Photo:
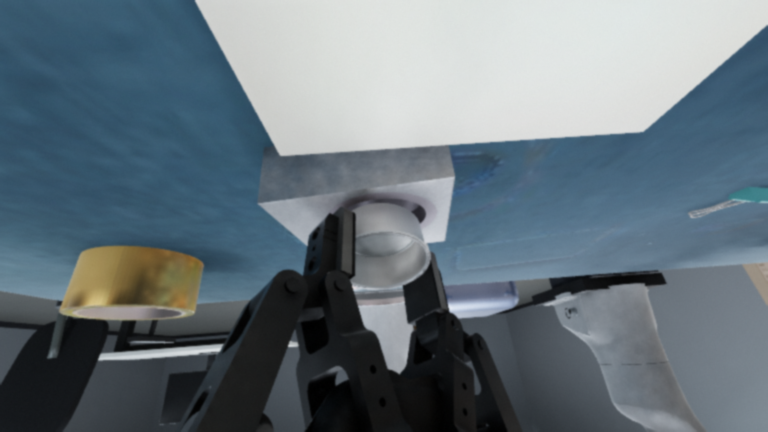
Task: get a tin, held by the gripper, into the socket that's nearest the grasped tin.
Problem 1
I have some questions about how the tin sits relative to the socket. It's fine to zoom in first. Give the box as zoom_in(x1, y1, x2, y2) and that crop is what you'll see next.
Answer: zoom_in(290, 140, 450, 300)
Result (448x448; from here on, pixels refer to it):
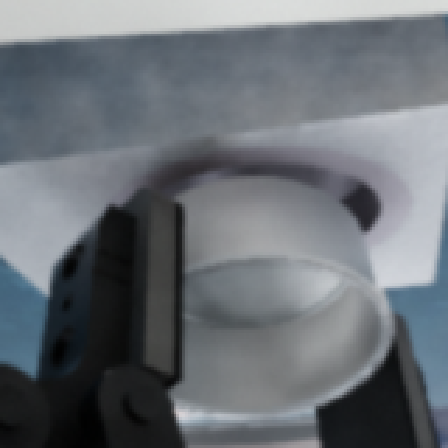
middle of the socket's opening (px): (257, 222)
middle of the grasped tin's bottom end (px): (247, 258)
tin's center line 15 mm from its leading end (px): (253, 319)
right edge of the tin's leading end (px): (364, 247)
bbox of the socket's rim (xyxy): [133, 163, 380, 267]
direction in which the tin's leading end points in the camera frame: [-0.08, -0.72, 0.69]
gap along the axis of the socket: 0.0072 m
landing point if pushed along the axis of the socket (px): (245, 225)
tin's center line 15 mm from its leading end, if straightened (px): (253, 330)
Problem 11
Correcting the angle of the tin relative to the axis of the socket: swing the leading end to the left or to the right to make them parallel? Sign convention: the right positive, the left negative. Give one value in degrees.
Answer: 0.8
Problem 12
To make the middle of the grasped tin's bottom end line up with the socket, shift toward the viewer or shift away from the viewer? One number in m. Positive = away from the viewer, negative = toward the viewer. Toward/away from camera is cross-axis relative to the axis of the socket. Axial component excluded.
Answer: -0.0008
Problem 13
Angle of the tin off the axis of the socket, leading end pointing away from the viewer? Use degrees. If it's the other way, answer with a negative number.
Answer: 18.6
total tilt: 18.6°
